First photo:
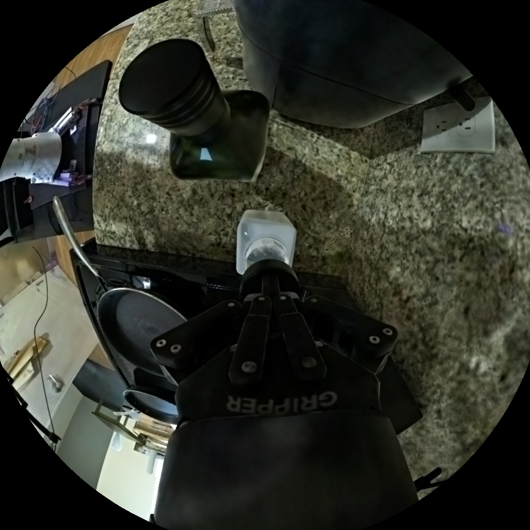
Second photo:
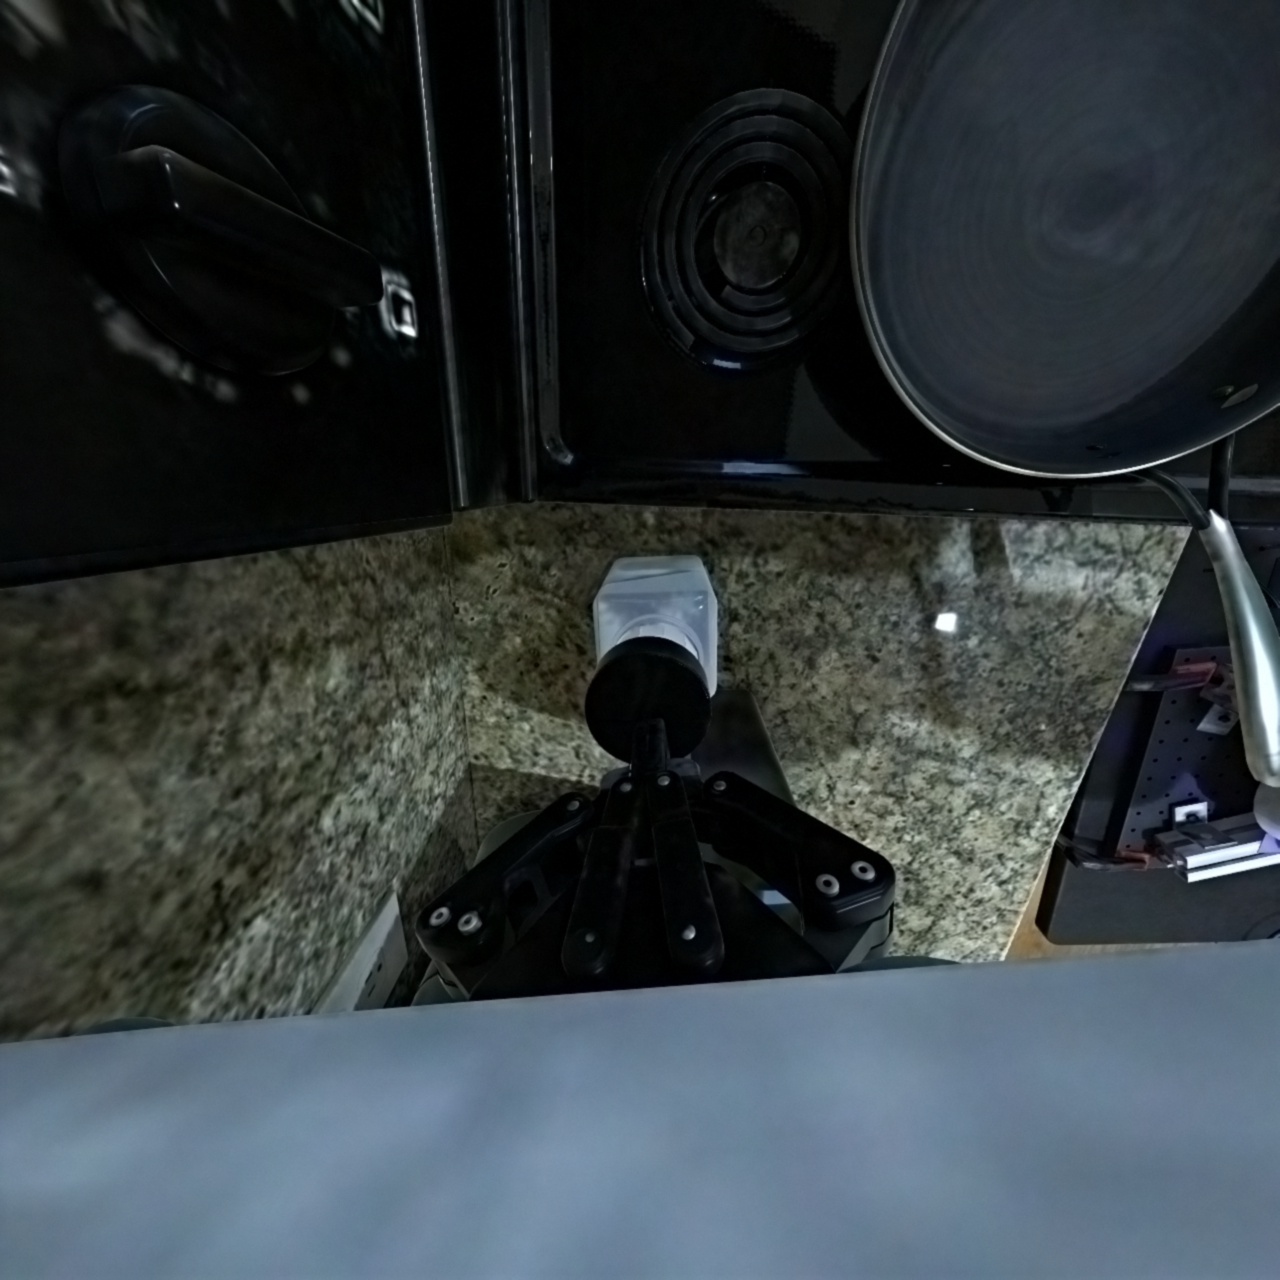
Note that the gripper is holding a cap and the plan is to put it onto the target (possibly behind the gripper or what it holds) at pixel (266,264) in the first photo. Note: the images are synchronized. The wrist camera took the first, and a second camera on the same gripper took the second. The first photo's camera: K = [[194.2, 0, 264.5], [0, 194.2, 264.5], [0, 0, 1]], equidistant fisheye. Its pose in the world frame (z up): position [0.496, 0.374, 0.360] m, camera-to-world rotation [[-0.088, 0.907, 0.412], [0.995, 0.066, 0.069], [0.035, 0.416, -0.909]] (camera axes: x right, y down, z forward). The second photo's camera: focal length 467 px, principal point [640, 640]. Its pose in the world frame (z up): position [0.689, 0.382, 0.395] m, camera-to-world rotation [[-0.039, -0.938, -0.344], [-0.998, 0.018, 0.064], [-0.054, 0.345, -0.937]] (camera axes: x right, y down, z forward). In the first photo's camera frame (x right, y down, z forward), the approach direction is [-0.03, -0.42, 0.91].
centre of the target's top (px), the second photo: [654, 677]

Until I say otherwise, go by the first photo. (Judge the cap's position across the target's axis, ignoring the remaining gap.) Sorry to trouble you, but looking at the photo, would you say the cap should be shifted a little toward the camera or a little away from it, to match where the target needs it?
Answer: toward
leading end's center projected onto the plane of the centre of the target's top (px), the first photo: [267, 270]
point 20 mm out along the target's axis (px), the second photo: [653, 694]
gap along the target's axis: 31.0 mm
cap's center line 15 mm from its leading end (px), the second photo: [647, 706]
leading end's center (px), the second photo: [649, 690]
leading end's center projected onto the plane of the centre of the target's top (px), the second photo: [651, 664]
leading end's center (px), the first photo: [269, 284]
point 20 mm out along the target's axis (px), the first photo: [267, 272]

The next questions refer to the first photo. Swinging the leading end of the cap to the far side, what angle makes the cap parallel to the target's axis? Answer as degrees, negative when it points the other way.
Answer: 0.4

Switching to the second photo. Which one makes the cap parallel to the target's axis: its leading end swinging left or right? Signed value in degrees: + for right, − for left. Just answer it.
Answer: -0.9

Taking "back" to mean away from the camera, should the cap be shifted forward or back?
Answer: back

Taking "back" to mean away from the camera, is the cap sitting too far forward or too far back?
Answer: too far forward
